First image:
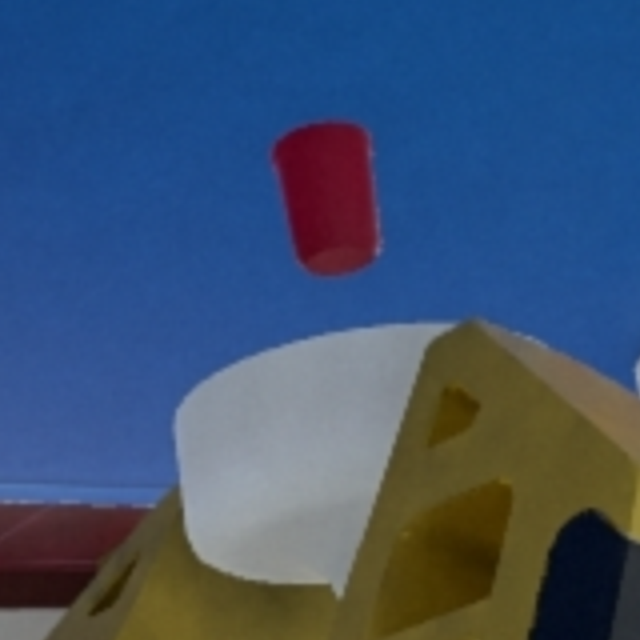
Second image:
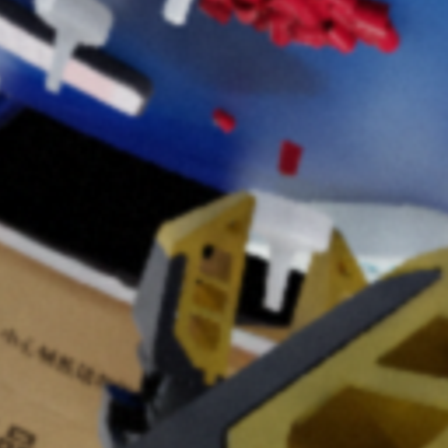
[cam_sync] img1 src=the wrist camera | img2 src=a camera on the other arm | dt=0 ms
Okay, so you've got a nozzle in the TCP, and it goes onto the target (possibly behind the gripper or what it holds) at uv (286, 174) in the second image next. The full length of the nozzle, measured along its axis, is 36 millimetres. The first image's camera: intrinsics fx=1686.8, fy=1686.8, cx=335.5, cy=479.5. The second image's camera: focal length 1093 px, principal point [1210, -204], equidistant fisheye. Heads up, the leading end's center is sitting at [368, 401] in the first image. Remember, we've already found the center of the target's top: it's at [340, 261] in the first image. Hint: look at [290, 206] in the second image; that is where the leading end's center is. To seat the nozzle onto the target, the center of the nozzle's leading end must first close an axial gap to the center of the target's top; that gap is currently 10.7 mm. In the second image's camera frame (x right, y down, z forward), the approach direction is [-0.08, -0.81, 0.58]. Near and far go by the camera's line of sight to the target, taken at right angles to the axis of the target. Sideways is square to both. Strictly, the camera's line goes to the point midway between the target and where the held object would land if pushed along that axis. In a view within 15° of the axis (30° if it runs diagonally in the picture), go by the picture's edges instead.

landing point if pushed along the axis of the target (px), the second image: [296, 176]
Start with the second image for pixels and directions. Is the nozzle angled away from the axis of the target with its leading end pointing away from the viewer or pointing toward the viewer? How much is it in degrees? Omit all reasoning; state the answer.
toward, 1°
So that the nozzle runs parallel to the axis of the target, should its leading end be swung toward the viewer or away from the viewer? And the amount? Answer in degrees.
away, 1°
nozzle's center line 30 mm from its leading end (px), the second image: [274, 292]
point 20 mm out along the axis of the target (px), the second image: [275, 230]
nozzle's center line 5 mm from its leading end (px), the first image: [377, 458]
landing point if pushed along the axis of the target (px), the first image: [349, 281]
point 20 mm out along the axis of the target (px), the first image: [378, 495]
